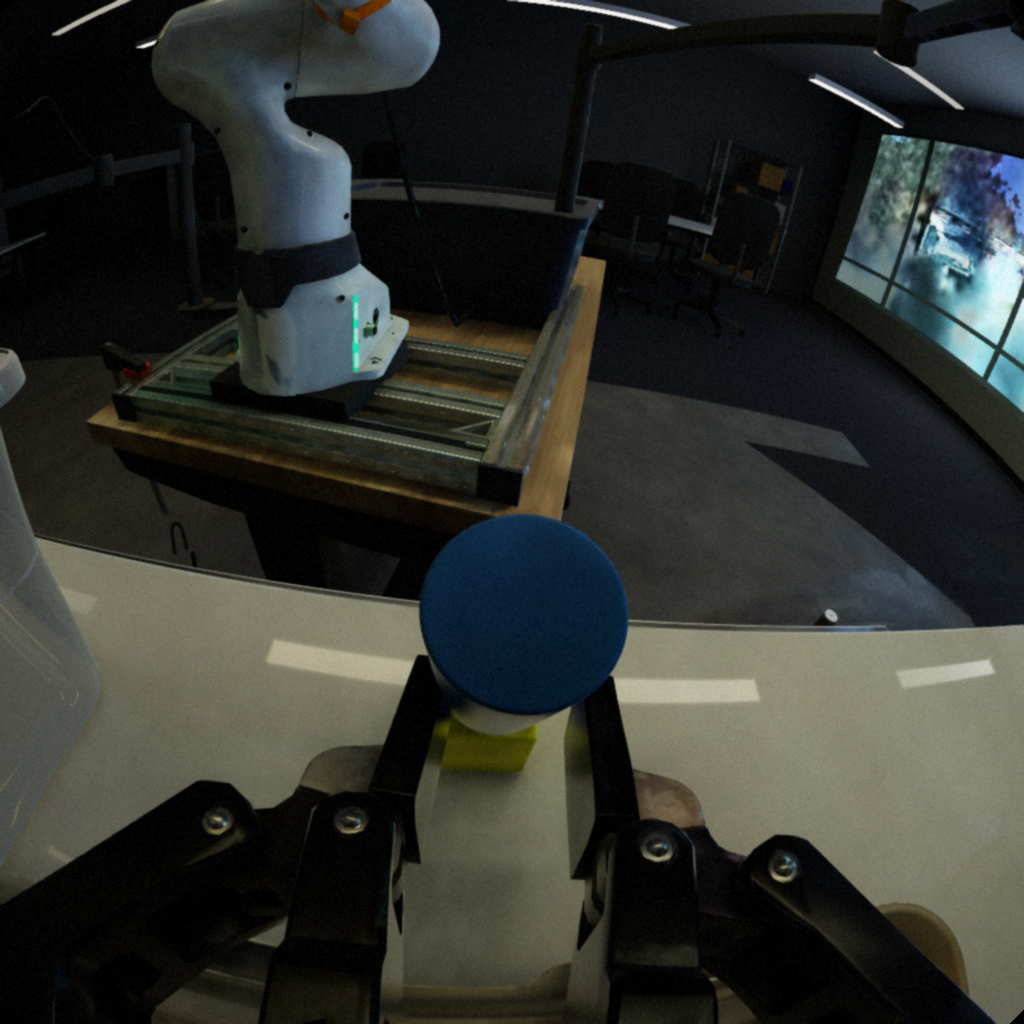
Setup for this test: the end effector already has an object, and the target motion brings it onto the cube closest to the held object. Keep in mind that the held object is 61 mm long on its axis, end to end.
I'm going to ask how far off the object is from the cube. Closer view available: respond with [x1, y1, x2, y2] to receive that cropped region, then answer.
[240, 390, 680, 830]
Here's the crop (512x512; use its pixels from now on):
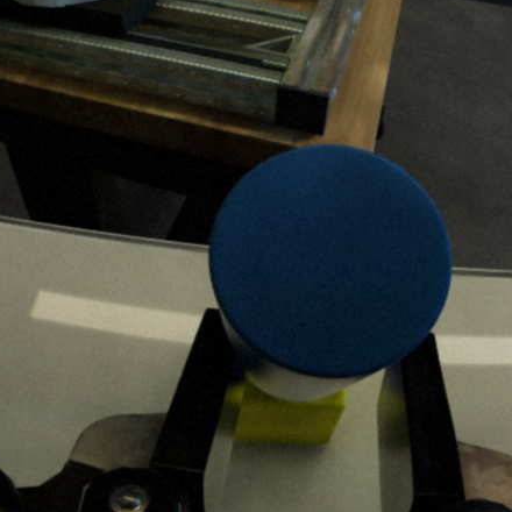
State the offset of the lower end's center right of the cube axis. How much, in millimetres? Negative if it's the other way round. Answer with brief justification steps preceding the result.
Lower end at (299, 334), cube at (282, 349)
Gap along the axis ≈ 5.7 mm
Pushed straight on, it lands at (297, 346)
Its miss has a component of 14.4 px right
Scale that way ≈ 4.42 px/mm
Offset = 14.4 / 4.42 = 3.3 mm
Final answer: 3.3
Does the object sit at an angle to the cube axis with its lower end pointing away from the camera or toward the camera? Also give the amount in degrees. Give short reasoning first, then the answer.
Lower end at (299, 334)
50 mm back along its center line: (328, 278)
If it were straight, that would be at (331, 173)
The difference has a component of 89.8 px toward the camera
At about 5.17 px/mm, that's 89.8 / 5.17 = 17.4 mm
Its rear end leans asin(17.4 / 50) = 20° that way, so its lower end points away from the camera
Final answer: 20 degrees away
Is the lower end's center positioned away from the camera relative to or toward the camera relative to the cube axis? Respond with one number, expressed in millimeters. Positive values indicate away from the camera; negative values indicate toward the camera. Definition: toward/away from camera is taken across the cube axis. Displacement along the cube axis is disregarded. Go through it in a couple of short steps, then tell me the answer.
Lower end at (299, 334), cube at (282, 349)
Gap along the axis ≈ 5.7 mm
Pushed straight on, it lands at (297, 346)
Its miss has a component of 5.3 px away from the camera
Scale that way ≈ 3.8 px/mm
Offset = 5.3 / 3.8 = 1.4 mm
Final answer: 1.4
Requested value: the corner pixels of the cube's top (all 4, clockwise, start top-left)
(223, 294), (340, 299), (348, 406), (215, 402)
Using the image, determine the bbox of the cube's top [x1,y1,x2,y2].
[215, 294, 348, 406]
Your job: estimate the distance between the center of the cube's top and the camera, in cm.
13.2 cm
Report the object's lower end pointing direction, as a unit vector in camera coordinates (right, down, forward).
[-0.10, 0.47, 0.88]
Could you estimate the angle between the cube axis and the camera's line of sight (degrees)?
28
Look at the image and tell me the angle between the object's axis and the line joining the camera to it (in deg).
10
